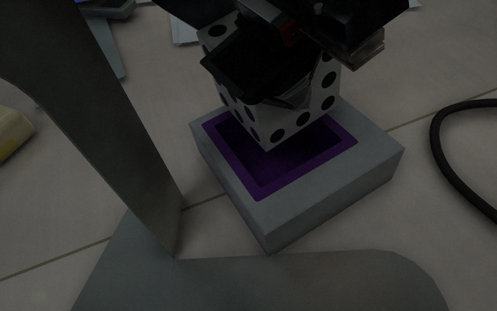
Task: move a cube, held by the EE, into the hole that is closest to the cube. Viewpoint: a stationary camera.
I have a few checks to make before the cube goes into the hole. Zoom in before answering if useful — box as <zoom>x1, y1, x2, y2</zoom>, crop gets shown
<zoom>150, 0, 420, 270</zoom>
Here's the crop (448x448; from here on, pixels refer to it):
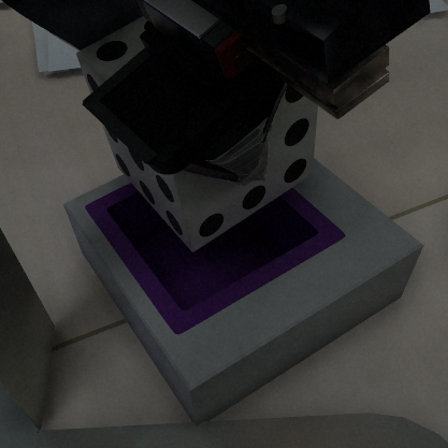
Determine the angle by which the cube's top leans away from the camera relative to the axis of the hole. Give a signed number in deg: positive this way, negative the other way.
-4
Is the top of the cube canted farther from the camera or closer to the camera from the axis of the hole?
Closer
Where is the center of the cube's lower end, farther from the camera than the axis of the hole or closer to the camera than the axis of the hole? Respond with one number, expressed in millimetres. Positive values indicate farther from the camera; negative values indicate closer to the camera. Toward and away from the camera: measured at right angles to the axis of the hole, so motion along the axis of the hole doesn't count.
18.8
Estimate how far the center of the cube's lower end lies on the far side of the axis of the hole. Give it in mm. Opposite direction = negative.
18.8
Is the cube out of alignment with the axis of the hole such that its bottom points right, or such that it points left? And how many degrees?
Right, 4 deg
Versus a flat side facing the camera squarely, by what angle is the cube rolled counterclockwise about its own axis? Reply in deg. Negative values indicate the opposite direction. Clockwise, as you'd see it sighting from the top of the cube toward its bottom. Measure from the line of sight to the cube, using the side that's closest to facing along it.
29
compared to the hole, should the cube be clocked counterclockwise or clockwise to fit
clockwise
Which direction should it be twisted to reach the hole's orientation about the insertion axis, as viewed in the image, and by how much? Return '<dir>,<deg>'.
clockwise,2
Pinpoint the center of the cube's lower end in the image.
[210, 171]
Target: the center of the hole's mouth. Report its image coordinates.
[207, 220]
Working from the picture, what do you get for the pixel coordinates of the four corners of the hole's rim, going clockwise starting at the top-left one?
[105, 208], [226, 147], [320, 232], [182, 312]
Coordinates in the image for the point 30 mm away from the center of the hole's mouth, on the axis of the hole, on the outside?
[203, 162]
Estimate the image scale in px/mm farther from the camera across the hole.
1.9
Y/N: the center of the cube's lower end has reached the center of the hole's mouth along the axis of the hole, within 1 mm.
No
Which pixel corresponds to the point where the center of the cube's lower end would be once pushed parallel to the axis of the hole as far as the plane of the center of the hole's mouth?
[211, 185]
